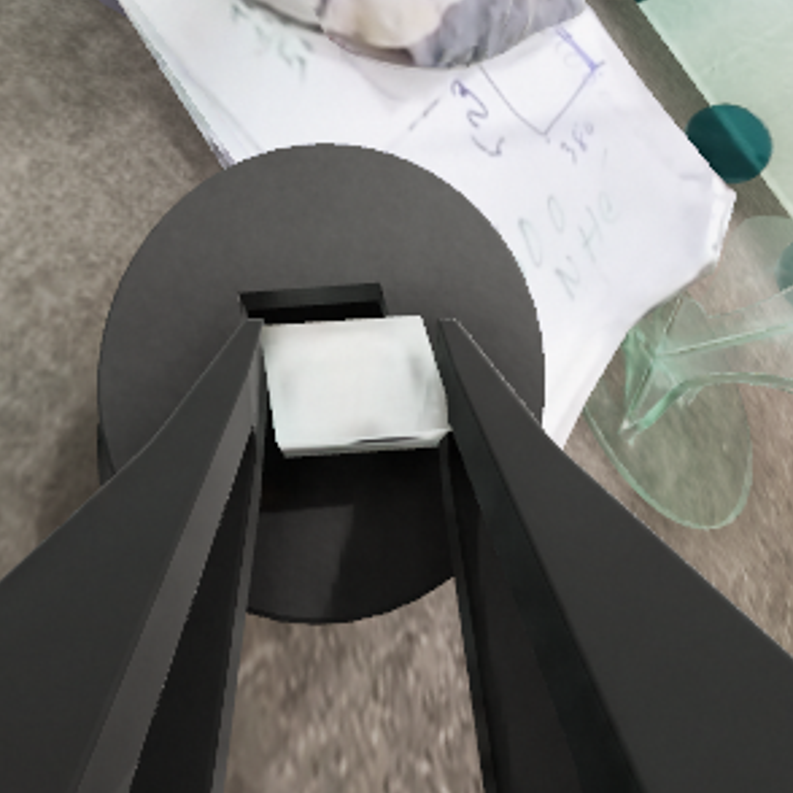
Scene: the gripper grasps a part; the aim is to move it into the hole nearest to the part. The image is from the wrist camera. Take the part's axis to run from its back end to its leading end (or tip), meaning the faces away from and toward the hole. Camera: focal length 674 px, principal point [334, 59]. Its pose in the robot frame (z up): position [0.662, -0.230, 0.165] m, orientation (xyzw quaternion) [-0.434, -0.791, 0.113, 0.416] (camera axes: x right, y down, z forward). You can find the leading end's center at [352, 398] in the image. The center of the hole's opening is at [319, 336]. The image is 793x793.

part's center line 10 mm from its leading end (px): [353, 385]
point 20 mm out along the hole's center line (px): [312, 302]
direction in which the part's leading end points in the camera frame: [0.01, 0.60, 0.80]
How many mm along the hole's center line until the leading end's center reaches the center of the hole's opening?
Unclear from nearly end-on: about 0 to 9 mm. A look from the side would help.
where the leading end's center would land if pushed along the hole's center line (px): [352, 399]
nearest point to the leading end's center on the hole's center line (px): [319, 335]
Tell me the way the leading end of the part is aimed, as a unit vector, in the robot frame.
[-0.25, 0.51, -0.82]
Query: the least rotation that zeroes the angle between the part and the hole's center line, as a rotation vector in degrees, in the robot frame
[1, 1, 0]
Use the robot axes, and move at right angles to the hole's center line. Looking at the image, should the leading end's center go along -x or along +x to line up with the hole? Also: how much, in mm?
8 mm -x
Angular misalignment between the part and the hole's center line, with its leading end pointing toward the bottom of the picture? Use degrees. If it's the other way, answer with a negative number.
0.8
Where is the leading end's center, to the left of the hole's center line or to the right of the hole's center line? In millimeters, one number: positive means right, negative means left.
6
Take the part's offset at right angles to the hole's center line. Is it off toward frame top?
No
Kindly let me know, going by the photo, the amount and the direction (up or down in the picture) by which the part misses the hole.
Down, 10 mm
